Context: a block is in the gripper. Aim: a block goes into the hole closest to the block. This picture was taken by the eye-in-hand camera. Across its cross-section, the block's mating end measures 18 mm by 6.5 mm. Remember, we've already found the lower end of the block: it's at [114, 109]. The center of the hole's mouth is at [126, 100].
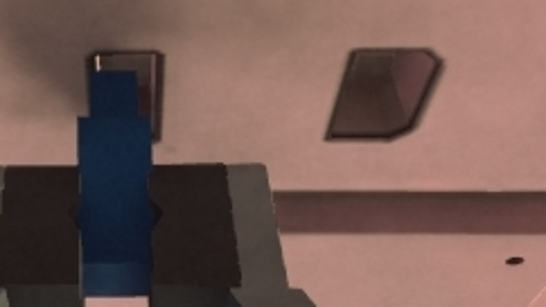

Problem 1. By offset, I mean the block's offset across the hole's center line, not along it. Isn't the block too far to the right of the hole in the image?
No
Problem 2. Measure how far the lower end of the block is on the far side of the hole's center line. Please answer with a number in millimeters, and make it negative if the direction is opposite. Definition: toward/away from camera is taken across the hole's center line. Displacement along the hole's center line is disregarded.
-1.8
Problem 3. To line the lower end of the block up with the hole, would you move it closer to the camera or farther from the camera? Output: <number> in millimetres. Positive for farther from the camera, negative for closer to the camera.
1.8
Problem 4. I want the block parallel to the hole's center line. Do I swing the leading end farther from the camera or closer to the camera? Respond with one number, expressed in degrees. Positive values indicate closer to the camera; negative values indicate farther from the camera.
-0.5
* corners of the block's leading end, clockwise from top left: [89, 71], [136, 69], [137, 143], [95, 144]
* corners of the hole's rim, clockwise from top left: [95, 56], [157, 55], [154, 139], [99, 139]
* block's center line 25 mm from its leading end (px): [118, 274]
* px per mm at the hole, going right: 6.8
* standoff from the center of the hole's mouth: 3.0 mm
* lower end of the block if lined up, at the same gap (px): [127, 116]
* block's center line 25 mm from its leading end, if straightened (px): [116, 274]
